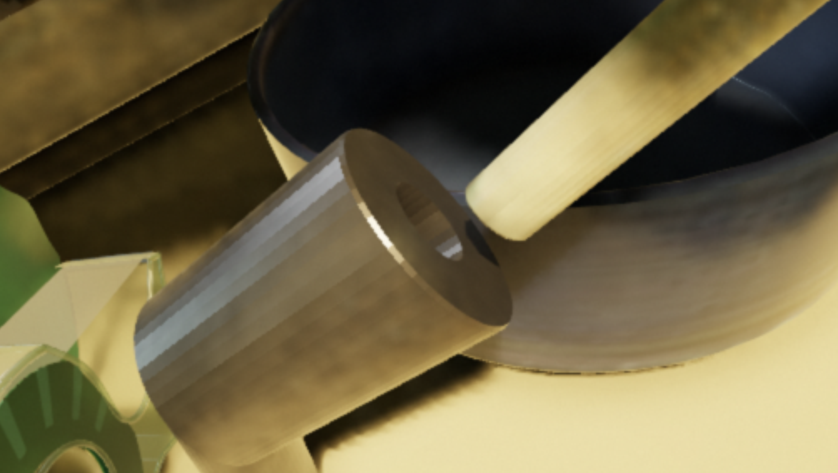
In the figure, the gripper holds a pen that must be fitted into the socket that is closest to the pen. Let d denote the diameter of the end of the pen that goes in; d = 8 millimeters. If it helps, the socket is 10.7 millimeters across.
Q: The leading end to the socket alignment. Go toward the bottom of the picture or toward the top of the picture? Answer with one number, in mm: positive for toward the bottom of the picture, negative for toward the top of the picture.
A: -3.2
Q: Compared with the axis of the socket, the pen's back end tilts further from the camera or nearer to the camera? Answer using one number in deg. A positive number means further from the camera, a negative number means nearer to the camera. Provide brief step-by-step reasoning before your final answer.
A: If it were straight, the pen would be seen about 76° from end-on
It's seen about 63° from end-on
Its back end leans 76 - 63 = 13° nearer to the camera, so its leading end points further from the camera
So: -13
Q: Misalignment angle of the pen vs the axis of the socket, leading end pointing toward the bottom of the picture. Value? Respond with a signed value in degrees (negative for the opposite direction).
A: 7
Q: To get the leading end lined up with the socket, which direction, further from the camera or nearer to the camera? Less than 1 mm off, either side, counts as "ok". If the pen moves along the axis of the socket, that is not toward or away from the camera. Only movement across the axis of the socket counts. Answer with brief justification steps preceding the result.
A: Leading end at (494, 213), socket at (429, 220)
Gap along the axis ≈ 5.8 mm
Pushed straight in, it lands at (449, 242)
Its miss has a component of 1.4 px further from the camera
Scale that way ≈ 2.83 px/mm
Offset = 1.4 / 2.83 = 0.5 mm
So: ok
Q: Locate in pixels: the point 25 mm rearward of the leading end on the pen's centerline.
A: (717, 20)
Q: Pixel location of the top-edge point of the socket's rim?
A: (399, 182)
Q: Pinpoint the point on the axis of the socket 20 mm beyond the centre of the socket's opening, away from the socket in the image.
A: (602, 101)
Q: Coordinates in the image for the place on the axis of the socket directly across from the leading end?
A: (473, 189)
